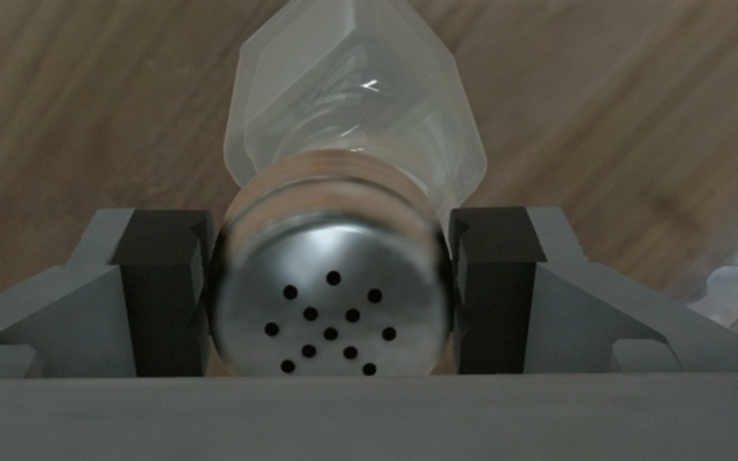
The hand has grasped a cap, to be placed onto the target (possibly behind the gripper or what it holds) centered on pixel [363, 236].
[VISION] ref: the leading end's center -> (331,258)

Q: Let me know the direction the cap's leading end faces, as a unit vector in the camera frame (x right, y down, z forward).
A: [-0.03, -0.37, 0.93]

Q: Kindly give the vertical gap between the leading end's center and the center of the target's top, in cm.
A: 0.76 cm

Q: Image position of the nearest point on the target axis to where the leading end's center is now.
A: (365,261)

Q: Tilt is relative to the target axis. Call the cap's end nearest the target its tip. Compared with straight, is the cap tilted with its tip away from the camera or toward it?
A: It's tilted with its tip away from the camera.

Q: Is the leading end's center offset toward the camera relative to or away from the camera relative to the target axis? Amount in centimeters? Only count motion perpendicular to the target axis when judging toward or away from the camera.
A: toward, 0.07 cm

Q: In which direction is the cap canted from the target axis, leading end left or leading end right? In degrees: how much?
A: 0°
